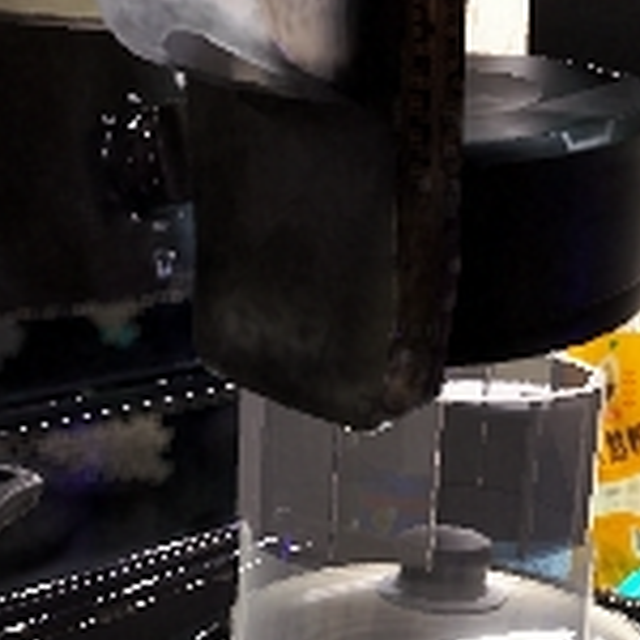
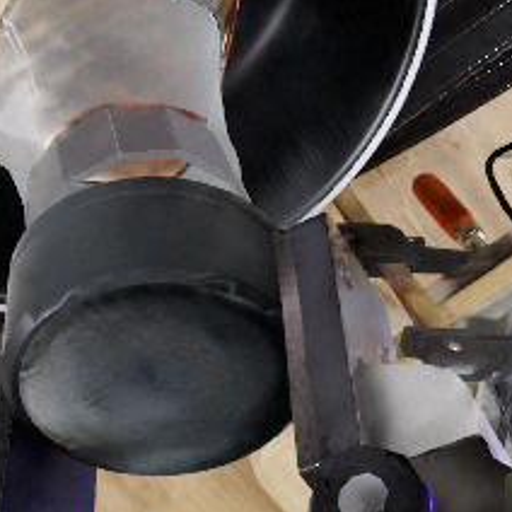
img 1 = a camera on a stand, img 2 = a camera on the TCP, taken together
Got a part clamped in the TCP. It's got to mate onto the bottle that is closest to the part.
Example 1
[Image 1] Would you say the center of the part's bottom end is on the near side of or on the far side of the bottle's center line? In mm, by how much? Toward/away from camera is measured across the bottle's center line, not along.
Near side, 0.1 mm

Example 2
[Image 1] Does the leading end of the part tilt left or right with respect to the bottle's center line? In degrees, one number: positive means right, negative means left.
2

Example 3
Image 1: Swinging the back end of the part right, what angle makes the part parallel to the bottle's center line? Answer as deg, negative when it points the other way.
2

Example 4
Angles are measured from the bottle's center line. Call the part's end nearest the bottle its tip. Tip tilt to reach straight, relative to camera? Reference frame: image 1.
13° toward the camera.
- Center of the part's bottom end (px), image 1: [429, 300]
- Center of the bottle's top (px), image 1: [424, 364]
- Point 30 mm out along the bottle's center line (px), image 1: [445, 38]
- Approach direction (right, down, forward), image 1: [-0.02, 0.97, 0.25]
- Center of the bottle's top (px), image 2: [147, 255]
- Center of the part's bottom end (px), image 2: [154, 279]
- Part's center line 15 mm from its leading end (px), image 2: [156, 361]
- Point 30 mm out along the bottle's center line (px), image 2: [181, 384]
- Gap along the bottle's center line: 6.2 mm
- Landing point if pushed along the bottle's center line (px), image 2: [147, 256]
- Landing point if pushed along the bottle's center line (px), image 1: [425, 365]
